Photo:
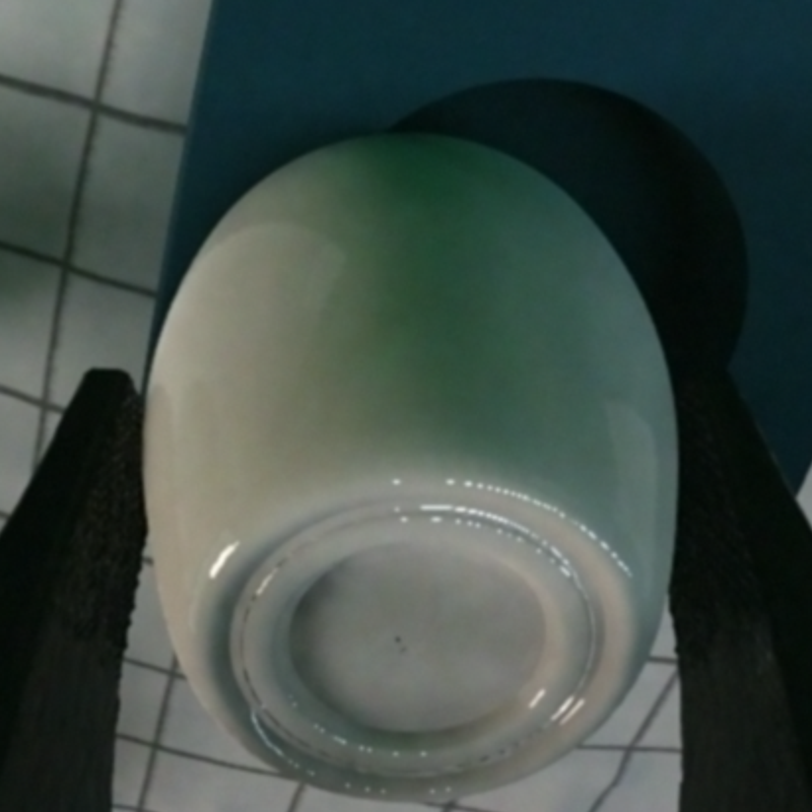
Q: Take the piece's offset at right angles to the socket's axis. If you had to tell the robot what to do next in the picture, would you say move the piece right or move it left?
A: I'd say move it right.

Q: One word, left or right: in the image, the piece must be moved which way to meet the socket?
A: right

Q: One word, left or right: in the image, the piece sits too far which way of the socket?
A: left

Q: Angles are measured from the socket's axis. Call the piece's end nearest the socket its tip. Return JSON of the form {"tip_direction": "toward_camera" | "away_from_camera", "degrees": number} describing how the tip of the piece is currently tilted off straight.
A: {"tip_direction": "away_from_camera", "degrees": 4.5}

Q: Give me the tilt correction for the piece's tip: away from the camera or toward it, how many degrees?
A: Toward the camera, 4.5°

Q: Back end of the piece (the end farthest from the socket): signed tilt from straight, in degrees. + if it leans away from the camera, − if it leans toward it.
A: -4.5°

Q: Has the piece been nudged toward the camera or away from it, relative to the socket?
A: Away from it

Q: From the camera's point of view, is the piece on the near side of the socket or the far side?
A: The far side.

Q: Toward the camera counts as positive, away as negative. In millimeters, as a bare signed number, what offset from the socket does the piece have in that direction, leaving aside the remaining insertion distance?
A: -3.7
